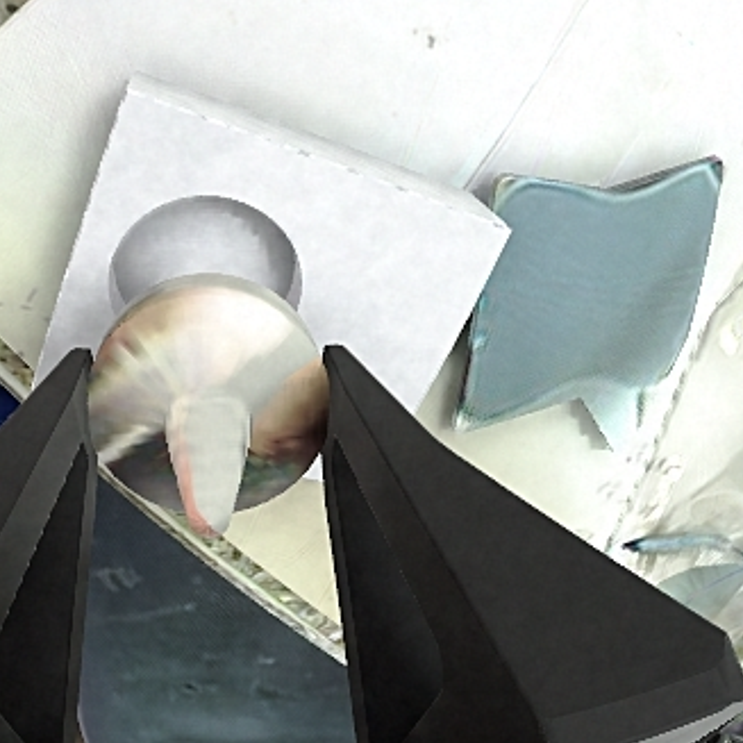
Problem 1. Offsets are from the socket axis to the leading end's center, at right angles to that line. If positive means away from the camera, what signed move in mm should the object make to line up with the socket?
-3.9 mm

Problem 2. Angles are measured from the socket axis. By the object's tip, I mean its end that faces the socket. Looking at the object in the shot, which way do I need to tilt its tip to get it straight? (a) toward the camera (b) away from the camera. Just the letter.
a

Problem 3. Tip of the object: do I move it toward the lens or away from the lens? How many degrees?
Toward the lens, 8.5°

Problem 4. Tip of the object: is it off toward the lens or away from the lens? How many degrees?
Away from the lens, 8.5°
